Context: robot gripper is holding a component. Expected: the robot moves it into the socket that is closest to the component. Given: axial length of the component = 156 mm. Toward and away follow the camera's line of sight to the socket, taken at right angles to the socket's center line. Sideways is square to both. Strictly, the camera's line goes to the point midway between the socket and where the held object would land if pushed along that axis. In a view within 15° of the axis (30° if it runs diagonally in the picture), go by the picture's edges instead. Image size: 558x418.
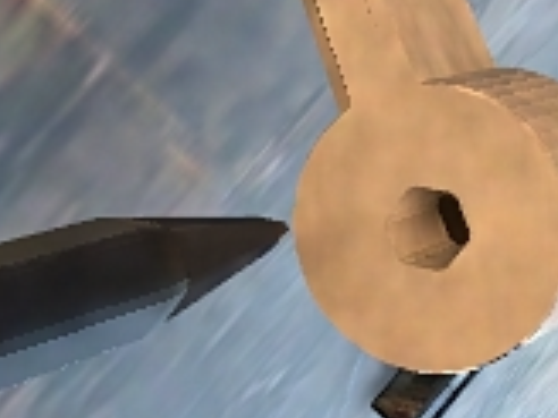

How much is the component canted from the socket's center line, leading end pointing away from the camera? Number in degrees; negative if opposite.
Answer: -3.8
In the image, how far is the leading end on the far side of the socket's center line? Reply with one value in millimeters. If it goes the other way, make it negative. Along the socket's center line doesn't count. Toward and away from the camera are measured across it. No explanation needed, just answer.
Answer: 5.6
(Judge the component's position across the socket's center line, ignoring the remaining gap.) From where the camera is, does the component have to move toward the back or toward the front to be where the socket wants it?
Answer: front
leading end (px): [282, 228]
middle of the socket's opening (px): [427, 228]
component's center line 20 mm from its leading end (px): [138, 272]
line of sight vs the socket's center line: 19.1°
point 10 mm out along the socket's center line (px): [380, 245]
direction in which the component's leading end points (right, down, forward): [0.45, 0.00, 0.90]
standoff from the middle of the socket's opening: 11.4 mm
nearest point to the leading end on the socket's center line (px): [373, 248]
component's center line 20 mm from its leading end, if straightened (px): [158, 267]
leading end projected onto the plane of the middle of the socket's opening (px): [341, 209]
